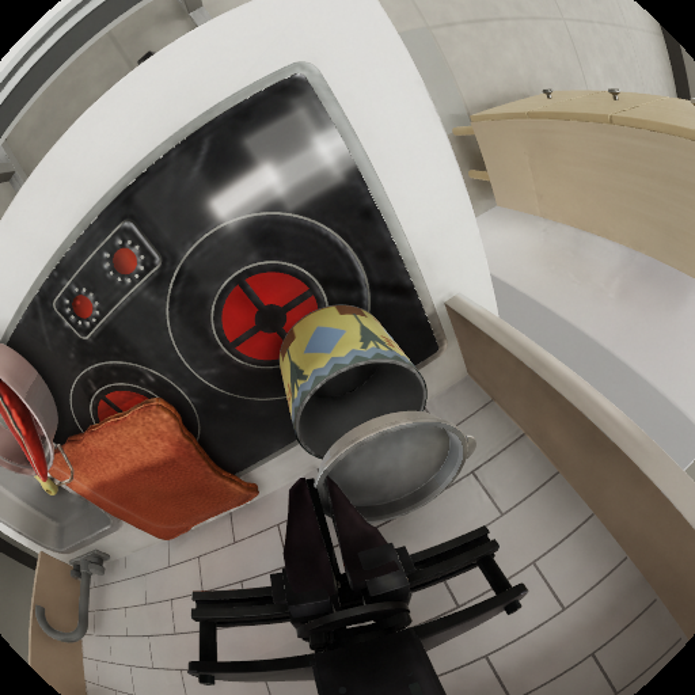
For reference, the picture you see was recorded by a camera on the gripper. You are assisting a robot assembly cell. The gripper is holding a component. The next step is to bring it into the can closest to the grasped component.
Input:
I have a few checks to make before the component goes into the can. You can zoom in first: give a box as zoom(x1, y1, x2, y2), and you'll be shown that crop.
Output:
zoom(160, 290, 450, 580)
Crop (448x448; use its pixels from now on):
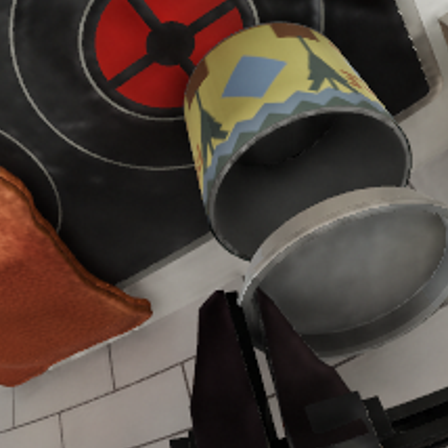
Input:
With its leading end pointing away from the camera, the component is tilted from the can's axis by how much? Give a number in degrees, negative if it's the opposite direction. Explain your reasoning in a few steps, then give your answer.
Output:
Leading end at (351, 268)
10 mm back along its center line: (363, 297)
If it were straight, that would be at (365, 298)
The difference has a component of 1.4 px towards the camera
At about 1.73 px/mm, that's 1.4 / 1.73 = 0.8 mm
Its tail end leans asin(0.8 / 10) = 5° that way, so its leading end points away from the camera
So: 5
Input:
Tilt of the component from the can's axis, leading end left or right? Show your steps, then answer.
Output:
Leading end at (351, 268)
10 mm back along its center line: (363, 297)
If it were straight, that would be at (365, 298)
The difference has a component of 1.4 px left
At about 3.93 px/mm, that's 1.4 / 3.93 = 0.4 mm
Its tail end leans asin(0.4 / 10) = 2° that way, so its leading end points right
So: Right
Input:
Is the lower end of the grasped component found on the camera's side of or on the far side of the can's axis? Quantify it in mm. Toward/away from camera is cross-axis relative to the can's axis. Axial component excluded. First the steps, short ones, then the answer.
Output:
Leading end at (351, 268), can at (315, 196)
Gap along the axis ≈ 23.1 mm
Pushed straight in, it lands at (321, 209)
Its miss has a component of 14.5 px away from the camera
Scale that way ≈ 2.15 px/mm
Offset = 14.5 / 2.15 = 6.7 mm
So: Far side, 6.7 mm
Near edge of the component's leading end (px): (318, 202)
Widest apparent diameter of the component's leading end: 216 px
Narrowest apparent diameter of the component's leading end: 125 px
